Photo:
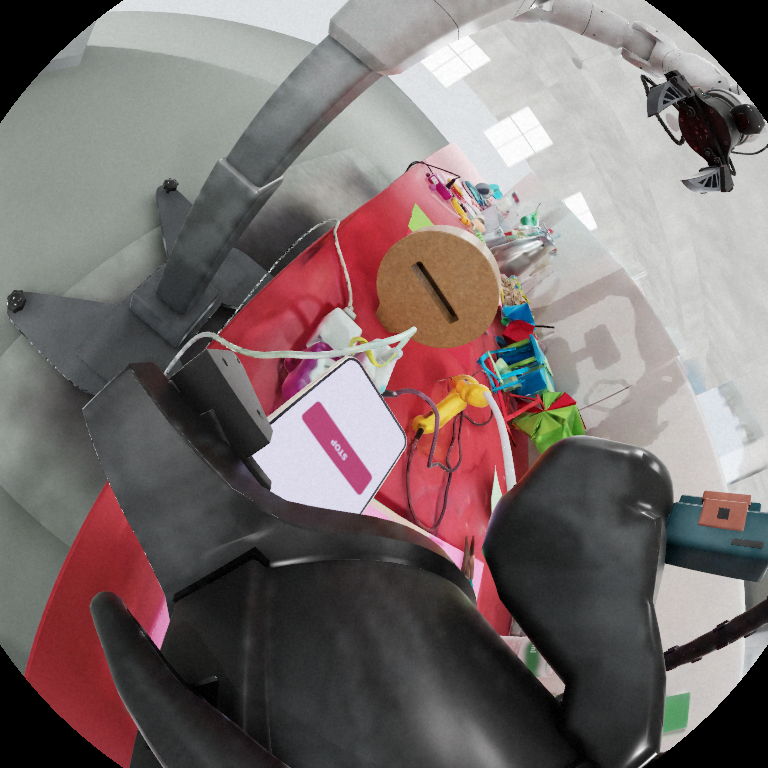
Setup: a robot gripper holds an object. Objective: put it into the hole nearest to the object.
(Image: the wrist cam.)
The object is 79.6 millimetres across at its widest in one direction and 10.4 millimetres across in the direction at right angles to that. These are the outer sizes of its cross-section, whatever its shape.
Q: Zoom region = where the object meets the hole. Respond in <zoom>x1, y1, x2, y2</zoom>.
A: <zoom>30, 80, 490, 540</zoom>
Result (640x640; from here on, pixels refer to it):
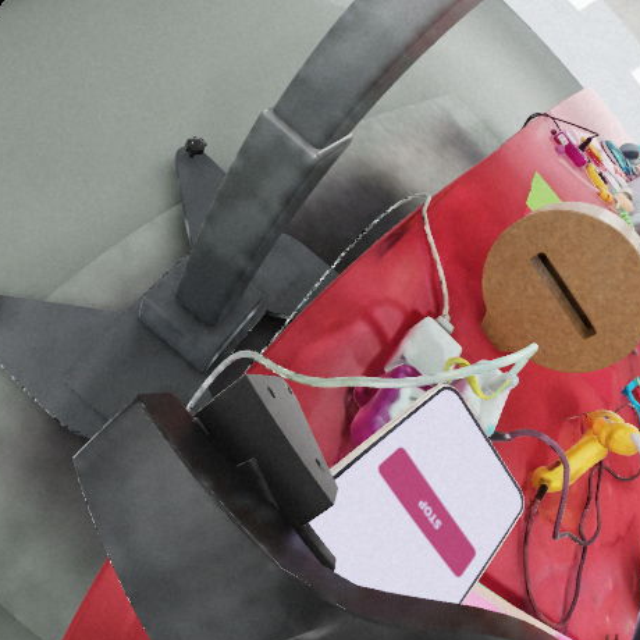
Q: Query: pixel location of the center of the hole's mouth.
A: (564, 296)
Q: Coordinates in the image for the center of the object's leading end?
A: (485, 444)
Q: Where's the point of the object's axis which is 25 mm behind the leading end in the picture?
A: (462, 470)
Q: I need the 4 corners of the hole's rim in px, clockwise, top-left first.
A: (528, 259), (542, 250), (597, 333), (583, 340)
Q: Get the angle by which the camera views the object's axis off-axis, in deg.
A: 43°
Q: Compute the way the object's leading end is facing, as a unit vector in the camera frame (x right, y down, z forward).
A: [0.44, -0.48, 0.76]
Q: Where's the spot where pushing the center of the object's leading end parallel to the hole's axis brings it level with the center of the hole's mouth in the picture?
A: (566, 309)
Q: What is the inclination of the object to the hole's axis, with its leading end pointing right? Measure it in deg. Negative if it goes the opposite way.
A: 5
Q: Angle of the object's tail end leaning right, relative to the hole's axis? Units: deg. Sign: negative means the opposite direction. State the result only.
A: -5
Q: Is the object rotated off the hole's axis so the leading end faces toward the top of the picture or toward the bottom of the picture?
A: Down
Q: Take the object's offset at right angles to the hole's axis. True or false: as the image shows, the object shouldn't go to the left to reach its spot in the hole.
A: False
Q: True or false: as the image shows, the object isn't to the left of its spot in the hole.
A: True
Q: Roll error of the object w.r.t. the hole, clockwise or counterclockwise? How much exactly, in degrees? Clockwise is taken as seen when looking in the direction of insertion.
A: Clockwise, 1°
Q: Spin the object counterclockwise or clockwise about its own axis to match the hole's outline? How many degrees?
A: Counterclockwise, 1°
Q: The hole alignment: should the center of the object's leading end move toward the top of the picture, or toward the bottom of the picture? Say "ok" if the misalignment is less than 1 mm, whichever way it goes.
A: Up
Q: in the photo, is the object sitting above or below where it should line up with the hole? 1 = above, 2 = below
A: 2
